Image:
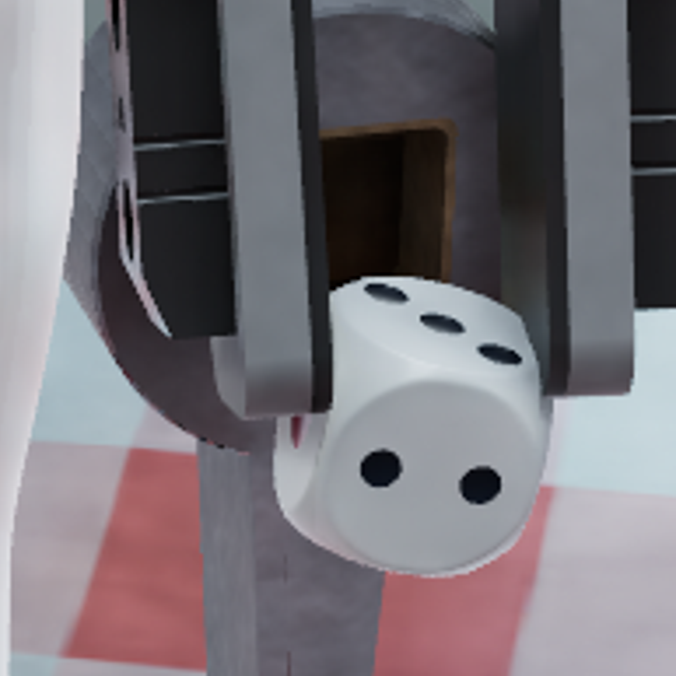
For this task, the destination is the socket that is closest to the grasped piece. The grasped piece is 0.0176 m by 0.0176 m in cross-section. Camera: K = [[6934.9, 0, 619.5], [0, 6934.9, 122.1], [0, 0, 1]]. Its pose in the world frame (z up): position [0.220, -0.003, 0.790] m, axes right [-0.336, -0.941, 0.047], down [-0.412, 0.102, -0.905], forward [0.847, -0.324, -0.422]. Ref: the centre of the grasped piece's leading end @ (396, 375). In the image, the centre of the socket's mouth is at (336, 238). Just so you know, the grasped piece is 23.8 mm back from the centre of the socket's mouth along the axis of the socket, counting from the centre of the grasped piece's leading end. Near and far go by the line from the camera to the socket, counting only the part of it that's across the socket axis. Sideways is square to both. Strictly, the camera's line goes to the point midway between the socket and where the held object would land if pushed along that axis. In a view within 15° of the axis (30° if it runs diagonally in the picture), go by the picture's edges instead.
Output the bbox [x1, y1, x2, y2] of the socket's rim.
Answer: [224, 125, 448, 351]
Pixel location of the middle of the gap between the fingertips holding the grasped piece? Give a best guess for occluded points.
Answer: (419, 296)
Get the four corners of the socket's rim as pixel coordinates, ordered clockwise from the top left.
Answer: (231, 147), (448, 125), (438, 328), (224, 351)
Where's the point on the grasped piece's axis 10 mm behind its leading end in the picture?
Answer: (415, 432)
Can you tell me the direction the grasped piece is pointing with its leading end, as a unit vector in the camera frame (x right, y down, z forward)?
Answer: [-0.18, -0.40, 0.90]
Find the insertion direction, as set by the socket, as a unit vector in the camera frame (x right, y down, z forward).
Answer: [-0.34, -0.41, 0.85]
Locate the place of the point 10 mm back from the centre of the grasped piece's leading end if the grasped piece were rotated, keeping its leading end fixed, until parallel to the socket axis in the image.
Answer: (436, 433)
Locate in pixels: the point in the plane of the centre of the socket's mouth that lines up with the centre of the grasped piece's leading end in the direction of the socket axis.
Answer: (305, 244)
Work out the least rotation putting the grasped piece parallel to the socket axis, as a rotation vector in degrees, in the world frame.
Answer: [0, -1, 9]
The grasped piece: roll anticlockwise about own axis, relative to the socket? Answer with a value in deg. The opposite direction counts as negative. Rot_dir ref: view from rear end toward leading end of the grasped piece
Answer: -13
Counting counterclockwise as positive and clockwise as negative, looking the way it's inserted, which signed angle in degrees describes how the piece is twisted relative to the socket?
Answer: -13°
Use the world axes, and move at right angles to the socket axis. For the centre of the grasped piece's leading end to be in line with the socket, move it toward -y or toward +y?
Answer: -y
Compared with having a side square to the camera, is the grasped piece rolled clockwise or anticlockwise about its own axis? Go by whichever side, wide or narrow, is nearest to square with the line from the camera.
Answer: Clockwise
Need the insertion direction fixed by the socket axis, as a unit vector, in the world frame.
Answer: [1.00, 0.00, 0.00]
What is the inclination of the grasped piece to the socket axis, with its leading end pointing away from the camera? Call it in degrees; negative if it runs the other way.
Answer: 6
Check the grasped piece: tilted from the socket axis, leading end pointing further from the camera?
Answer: Yes
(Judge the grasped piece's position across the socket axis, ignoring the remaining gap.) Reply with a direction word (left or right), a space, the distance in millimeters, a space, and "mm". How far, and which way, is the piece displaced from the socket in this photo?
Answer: left 2 mm
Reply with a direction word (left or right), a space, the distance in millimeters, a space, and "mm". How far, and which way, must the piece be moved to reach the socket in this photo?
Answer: right 2 mm
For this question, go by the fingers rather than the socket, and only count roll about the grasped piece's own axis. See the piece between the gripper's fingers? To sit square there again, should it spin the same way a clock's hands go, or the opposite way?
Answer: It should spin the opposite way to a clock's hands, by 15°.
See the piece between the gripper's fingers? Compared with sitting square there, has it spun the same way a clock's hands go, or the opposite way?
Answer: It has spun the same way as a clock's hands, by 15°.
